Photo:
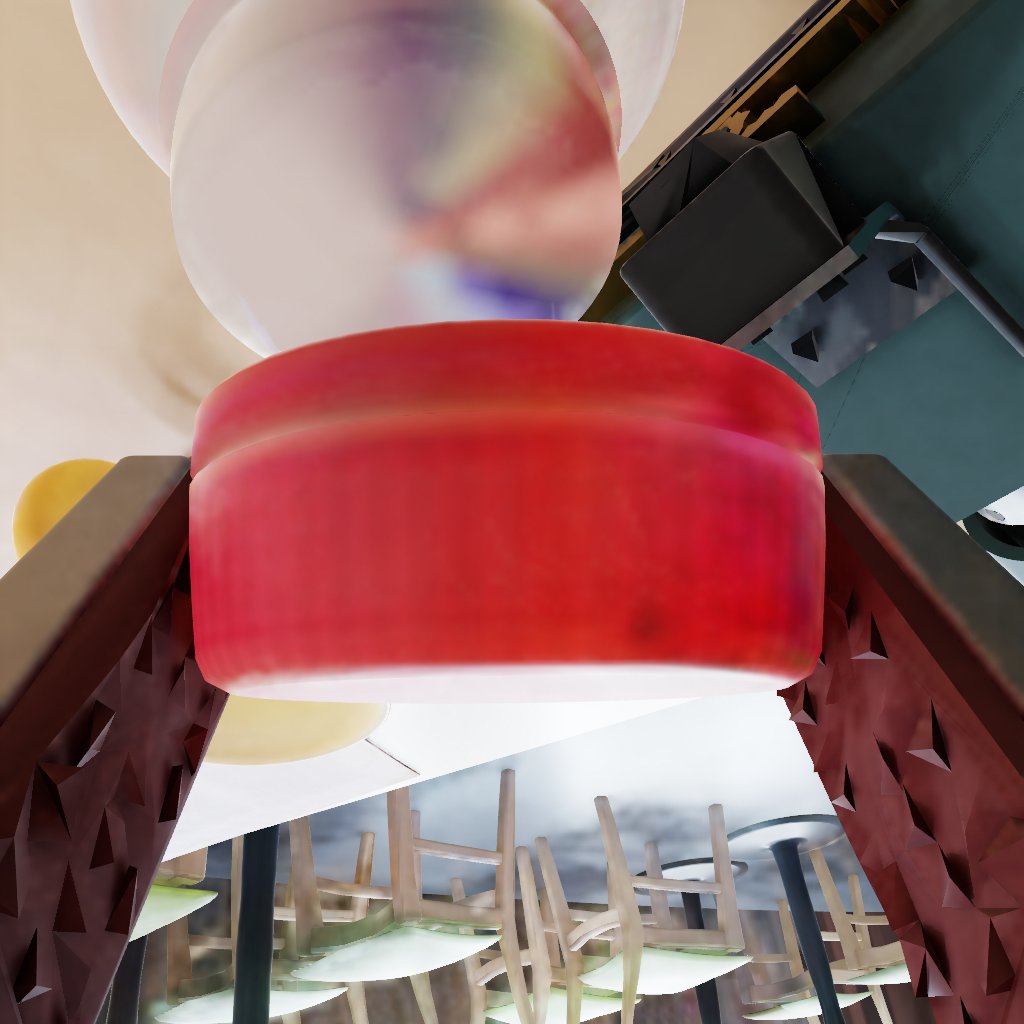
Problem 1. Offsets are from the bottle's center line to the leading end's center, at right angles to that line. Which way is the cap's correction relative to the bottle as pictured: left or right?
Left
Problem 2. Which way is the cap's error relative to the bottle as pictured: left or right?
Right
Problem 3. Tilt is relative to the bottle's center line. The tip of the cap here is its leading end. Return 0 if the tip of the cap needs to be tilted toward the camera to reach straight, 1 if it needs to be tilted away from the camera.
1
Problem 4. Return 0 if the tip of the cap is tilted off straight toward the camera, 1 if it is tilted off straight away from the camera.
0
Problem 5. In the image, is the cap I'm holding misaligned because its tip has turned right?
Yes
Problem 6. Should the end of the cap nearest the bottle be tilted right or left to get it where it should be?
left
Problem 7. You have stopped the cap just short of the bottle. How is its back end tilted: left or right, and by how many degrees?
Left, 6°
